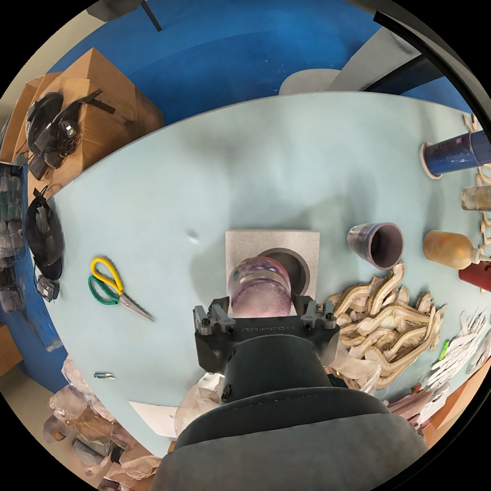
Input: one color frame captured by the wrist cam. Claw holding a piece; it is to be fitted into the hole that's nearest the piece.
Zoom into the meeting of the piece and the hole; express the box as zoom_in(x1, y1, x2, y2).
zoom_in(170, 200, 330, 360)
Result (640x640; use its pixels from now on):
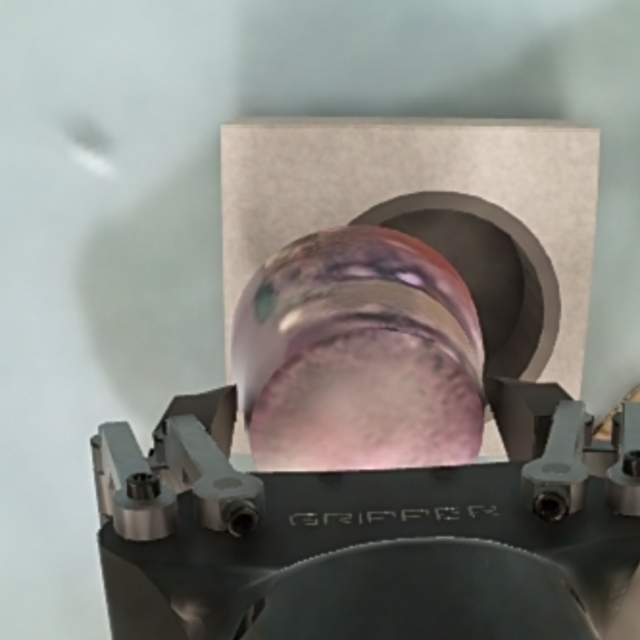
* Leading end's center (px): [355, 345]
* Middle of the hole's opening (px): [434, 319]
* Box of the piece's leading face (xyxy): [230, 225, 477, 451]
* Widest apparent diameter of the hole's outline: 225 px
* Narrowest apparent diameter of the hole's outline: 210 px
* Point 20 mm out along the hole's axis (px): [439, 337]
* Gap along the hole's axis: 35.0 mm
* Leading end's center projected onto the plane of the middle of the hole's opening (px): [355, 313]

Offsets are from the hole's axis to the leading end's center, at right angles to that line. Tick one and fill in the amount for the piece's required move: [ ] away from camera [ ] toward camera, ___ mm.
Away from camera, 7.6 mm

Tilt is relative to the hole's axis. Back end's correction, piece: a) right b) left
b

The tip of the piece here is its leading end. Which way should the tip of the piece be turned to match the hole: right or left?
Right

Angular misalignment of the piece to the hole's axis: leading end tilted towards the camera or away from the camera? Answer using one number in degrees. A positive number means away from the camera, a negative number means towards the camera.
-4
